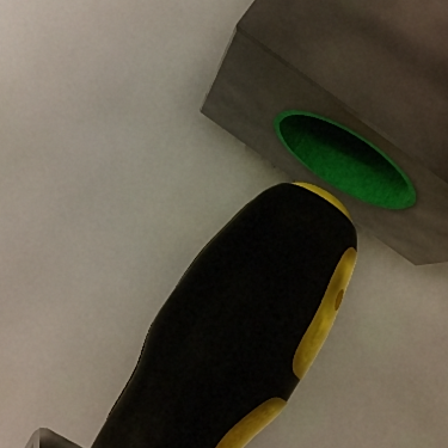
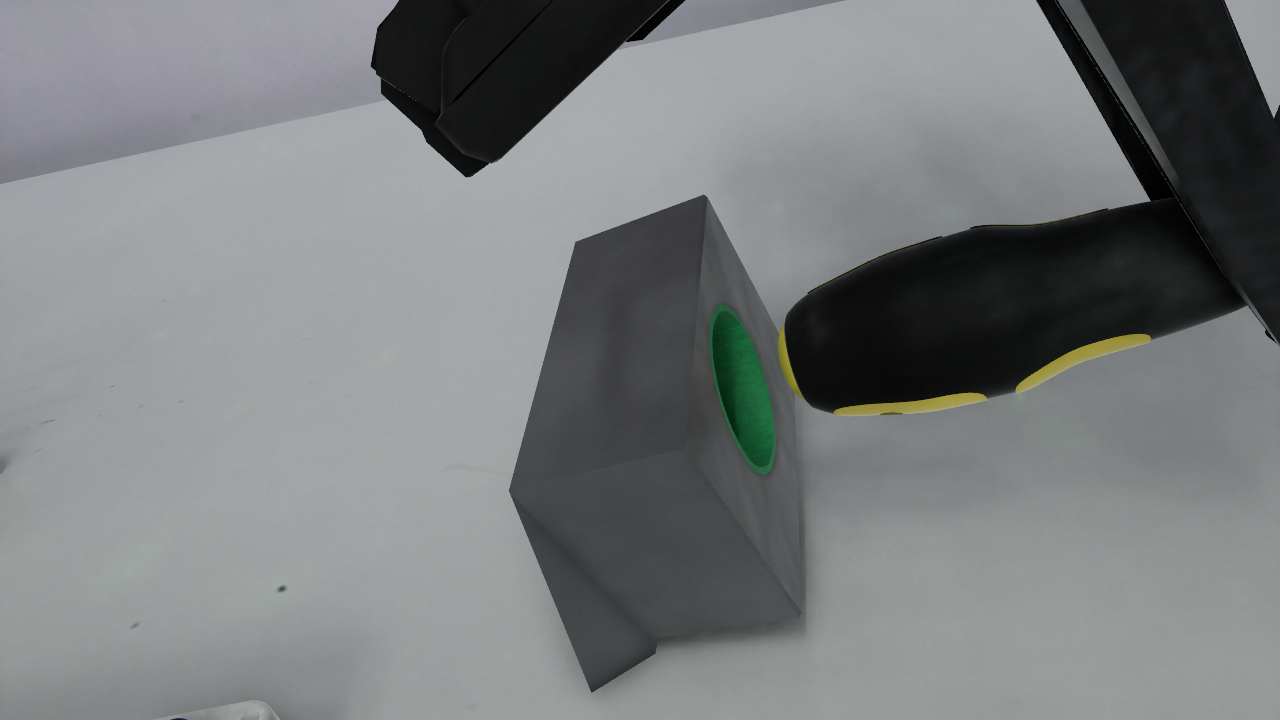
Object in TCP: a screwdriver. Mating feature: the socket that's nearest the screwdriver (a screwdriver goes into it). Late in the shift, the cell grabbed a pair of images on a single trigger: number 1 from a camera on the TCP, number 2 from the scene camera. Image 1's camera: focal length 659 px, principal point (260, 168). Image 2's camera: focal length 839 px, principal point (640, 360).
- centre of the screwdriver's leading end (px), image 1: (326, 195)
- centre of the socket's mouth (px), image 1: (342, 162)
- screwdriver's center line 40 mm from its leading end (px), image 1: (198, 392)
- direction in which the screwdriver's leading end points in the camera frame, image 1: [0.55, -0.79, 0.27]
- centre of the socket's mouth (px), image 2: (744, 388)
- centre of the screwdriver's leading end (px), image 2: (782, 364)
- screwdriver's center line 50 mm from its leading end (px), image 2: (1114, 279)
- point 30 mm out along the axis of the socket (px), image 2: (921, 341)
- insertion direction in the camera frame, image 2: [-0.88, 0.26, 0.39]
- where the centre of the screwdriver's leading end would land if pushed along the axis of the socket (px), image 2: (738, 376)
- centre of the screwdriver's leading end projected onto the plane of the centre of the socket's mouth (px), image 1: (348, 160)

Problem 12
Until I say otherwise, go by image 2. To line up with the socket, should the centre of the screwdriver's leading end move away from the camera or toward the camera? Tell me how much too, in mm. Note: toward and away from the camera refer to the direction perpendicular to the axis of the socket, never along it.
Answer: away, 1 mm

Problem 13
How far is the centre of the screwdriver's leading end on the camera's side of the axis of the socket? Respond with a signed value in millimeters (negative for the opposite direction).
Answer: 1

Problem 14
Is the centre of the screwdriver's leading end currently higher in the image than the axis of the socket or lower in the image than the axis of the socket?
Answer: higher

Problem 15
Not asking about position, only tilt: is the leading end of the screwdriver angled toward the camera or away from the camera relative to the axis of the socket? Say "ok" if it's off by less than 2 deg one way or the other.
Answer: ok

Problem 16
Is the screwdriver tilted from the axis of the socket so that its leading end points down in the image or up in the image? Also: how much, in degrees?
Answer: up, 1 deg
